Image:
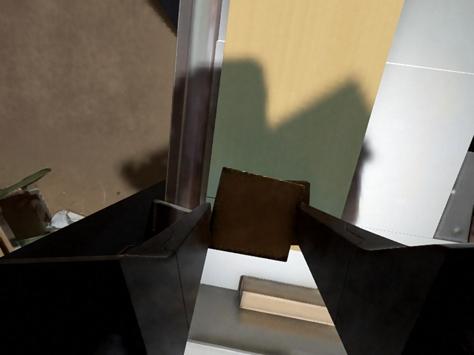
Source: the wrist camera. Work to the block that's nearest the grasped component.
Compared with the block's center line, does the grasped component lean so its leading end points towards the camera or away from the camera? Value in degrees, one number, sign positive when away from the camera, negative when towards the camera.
-2
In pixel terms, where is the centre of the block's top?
[273, 213]
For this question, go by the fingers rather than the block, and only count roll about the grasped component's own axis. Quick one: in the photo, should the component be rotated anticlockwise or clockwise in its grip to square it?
It should be rotated anticlockwise in its grip.
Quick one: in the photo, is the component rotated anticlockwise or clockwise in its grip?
It's rotated clockwise in its grip.
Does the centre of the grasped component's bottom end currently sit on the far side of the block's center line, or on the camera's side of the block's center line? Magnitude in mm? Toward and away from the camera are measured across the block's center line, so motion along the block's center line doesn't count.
8.2 mm to the camera's side
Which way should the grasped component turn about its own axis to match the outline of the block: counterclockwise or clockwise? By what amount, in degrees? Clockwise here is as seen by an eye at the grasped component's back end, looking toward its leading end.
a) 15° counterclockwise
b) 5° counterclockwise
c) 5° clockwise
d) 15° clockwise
a
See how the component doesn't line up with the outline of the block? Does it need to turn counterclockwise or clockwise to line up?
counterclockwise
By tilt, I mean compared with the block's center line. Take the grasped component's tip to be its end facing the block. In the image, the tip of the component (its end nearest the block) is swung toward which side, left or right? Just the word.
left
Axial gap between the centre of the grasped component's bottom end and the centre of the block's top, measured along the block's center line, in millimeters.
7.5 mm
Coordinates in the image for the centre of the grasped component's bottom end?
[250, 209]
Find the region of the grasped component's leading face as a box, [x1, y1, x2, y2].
[206, 165, 298, 250]
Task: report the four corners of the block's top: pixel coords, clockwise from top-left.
[236, 179], [311, 178], [308, 246], [239, 246]
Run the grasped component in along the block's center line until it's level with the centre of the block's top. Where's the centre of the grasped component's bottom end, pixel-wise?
[250, 205]
